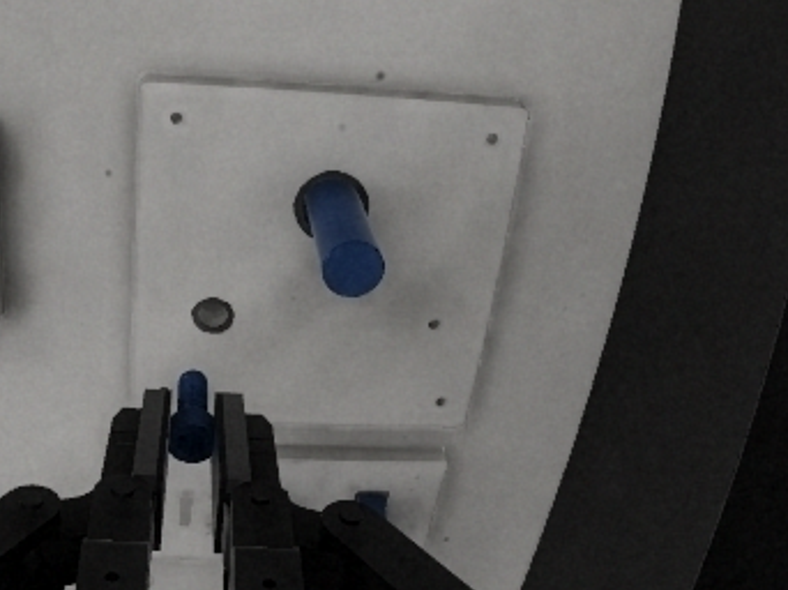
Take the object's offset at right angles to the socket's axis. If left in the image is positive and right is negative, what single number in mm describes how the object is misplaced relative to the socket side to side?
+5.1 mm
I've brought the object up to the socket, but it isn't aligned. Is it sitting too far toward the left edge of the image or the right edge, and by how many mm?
The left edge, 5.1 mm
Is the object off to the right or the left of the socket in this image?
The left
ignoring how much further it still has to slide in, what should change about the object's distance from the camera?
make it closer
